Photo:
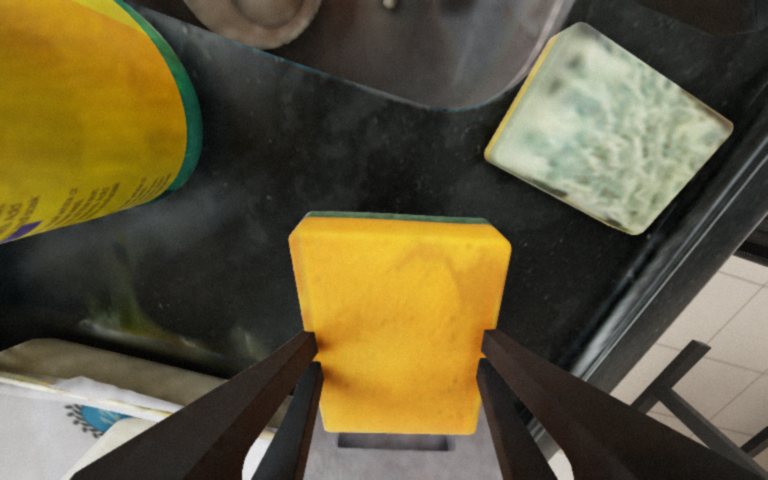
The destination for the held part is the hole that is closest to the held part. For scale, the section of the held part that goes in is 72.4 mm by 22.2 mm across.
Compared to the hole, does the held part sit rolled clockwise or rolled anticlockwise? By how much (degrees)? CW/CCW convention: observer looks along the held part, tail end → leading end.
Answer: Clockwise, 0.6°

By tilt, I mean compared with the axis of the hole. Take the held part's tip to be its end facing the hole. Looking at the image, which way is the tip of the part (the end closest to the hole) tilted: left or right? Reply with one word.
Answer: right

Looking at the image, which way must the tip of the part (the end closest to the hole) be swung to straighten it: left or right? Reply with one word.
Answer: left

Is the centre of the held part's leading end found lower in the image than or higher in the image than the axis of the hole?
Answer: Lower

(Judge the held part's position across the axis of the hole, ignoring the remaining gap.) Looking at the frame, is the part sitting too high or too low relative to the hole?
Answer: Too low

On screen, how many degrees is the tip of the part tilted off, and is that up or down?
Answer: 16.0°, down

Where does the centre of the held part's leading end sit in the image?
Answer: [398, 412]

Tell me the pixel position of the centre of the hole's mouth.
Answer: [395, 426]

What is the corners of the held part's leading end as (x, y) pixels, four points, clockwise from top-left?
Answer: [333, 390], [462, 392], [474, 436], [324, 434]

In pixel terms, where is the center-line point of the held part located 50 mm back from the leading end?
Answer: [399, 339]

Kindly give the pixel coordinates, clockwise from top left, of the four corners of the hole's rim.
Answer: [339, 402], [449, 406], [456, 452], [333, 447]

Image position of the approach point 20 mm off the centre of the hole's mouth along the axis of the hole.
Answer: [398, 416]

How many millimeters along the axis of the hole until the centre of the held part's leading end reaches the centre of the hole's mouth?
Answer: Unclear from nearly end-on: about 40 to 61 mm. A side view would help.

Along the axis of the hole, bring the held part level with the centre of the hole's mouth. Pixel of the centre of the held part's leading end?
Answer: [391, 433]

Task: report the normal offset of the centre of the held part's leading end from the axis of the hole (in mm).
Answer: 4.9 mm
